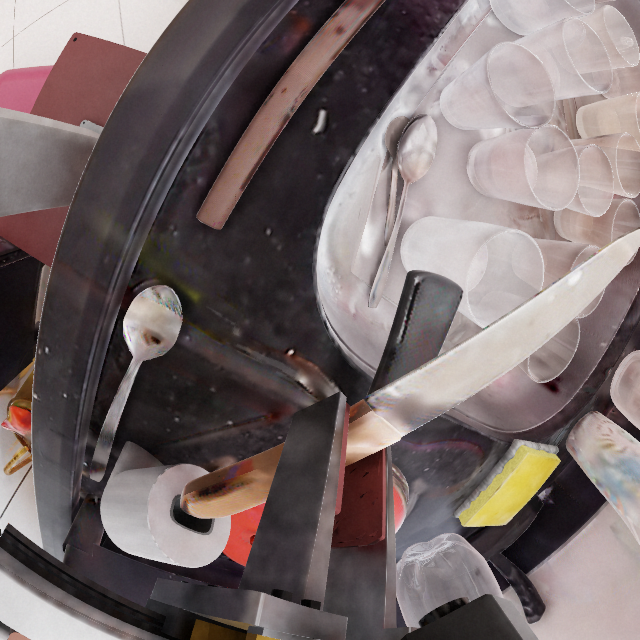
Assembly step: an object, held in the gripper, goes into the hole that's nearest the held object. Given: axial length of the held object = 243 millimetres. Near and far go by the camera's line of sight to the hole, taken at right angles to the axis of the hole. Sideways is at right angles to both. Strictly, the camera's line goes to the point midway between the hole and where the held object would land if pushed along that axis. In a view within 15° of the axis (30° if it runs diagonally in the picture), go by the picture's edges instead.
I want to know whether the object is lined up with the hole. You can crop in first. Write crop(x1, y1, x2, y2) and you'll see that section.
crop(110, 410, 330, 630)
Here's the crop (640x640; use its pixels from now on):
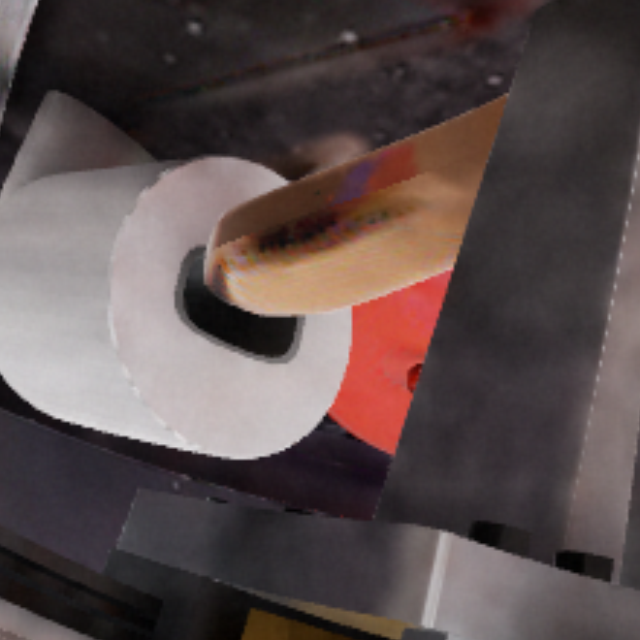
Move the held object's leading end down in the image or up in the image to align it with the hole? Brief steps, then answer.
Leading end at (239, 277), hole at (243, 307)
Gap along the axis ≈ 9.1 mm
Pushed straight in, it lands at (208, 277)
Its miss has a component of 29.5 px up in the image
Scale that way ≈ 5.07 px/mm
Offset = 29.5 / 5.07 = 5.8 mm
=> down
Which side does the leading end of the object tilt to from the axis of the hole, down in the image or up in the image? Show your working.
Leading end at (239, 277)
50 mm back along its center line: (430, 200)
If it were straight, that would be at (453, 265)
The difference has a component of 66.4 px up in the image
At about 6.45 px/mm, that's 66.4 / 6.45 = 10.3 mm
Its rear end leans asin(10.3 / 50) = 12° that way, so its leading end points down in the image
=> down
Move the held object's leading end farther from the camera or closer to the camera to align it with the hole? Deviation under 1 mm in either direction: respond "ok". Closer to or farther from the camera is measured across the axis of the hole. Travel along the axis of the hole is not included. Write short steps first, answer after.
Leading end at (239, 277), hole at (243, 307)
Gap along the axis ≈ 9.1 mm
Pushed straight in, it lands at (208, 277)
Its miss has a component of 32.2 px closer to the camera
Scale that way ≈ 4.06 px/mm
Offset = 32.2 / 4.06 = 7.9 mm
=> farther
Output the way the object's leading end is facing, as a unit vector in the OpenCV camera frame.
[-0.79, 0.55, 0.27]
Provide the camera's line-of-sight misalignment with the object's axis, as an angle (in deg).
39°
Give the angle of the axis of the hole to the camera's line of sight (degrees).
40°
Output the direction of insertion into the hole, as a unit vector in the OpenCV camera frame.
[-0.86, 0.36, 0.35]
